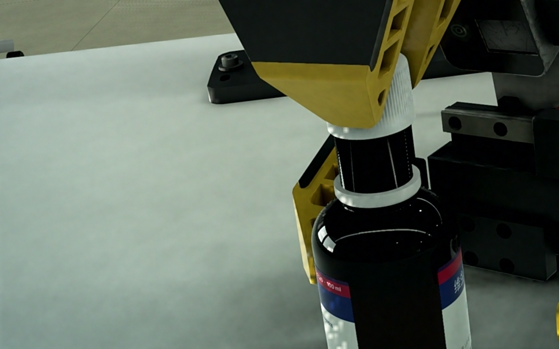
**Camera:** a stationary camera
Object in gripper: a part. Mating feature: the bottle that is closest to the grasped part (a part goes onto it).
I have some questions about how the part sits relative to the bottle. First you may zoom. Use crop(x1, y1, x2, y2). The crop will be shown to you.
crop(290, 30, 460, 200)
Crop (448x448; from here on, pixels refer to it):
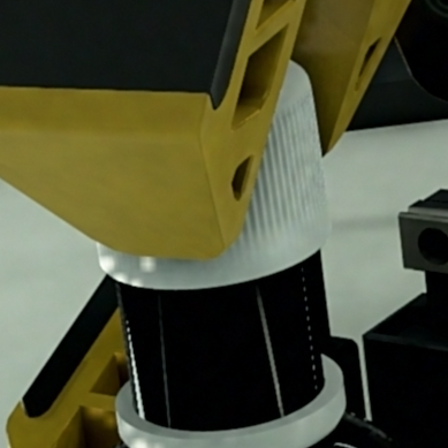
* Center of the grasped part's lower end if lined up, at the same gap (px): (207, 234)
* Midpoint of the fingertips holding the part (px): (224, 207)
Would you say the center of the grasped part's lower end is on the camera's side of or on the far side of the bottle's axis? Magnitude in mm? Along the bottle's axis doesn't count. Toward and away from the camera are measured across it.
Camera's side, 3.5 mm
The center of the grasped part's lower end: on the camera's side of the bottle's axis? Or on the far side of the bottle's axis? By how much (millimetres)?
Camera's side, 3.5 mm
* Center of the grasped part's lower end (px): (215, 244)
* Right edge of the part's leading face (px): (331, 226)
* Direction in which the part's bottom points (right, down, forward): [0.17, 0.91, 0.38]
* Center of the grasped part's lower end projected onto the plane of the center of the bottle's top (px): (217, 262)
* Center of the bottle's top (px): (209, 253)
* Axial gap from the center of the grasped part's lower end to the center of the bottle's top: 2.3 mm
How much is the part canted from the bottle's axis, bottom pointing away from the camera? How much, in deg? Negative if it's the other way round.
0
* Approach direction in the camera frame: [0.15, 0.91, 0.39]
